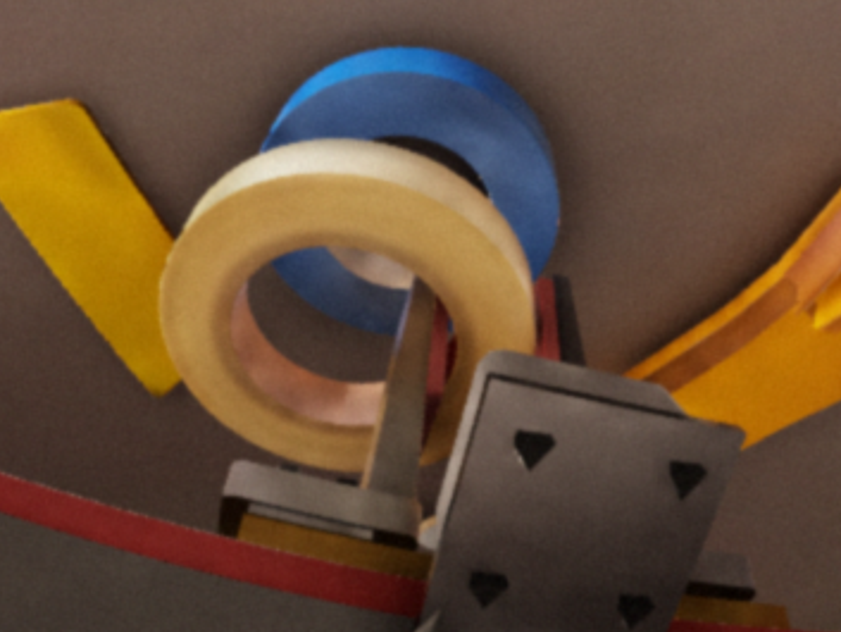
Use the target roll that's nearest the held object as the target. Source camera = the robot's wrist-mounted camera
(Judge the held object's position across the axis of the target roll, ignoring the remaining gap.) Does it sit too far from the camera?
Yes.

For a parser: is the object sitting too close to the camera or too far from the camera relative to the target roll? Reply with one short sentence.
It is too far from the camera.

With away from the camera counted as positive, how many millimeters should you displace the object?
-3 mm

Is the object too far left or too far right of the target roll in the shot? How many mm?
Left, 7 mm

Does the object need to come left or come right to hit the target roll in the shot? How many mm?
Right, 7 mm

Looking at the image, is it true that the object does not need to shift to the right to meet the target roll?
No
